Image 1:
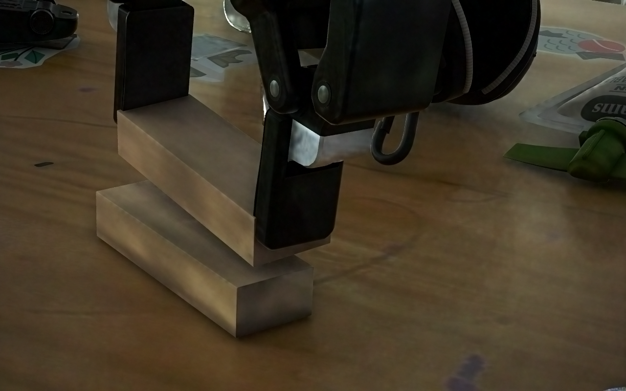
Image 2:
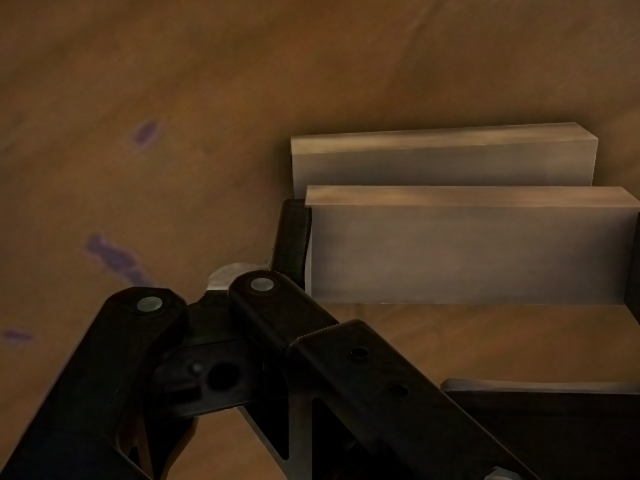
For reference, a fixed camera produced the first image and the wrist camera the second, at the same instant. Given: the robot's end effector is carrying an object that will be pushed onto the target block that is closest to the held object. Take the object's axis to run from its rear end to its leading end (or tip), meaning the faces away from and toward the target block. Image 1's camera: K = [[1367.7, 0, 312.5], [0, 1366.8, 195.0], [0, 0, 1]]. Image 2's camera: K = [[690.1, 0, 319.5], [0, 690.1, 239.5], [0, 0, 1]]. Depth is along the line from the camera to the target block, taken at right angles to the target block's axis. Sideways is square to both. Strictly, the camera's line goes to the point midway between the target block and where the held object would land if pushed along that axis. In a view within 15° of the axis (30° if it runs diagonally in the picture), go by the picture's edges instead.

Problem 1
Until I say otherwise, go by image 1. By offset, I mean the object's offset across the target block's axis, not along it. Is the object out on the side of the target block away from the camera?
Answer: Yes

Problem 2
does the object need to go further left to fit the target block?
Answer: yes

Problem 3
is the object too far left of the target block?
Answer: no

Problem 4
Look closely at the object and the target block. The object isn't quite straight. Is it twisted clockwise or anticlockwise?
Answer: clockwise

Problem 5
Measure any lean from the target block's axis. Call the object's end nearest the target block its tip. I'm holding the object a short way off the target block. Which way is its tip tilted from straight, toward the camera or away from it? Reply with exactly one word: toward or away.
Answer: away
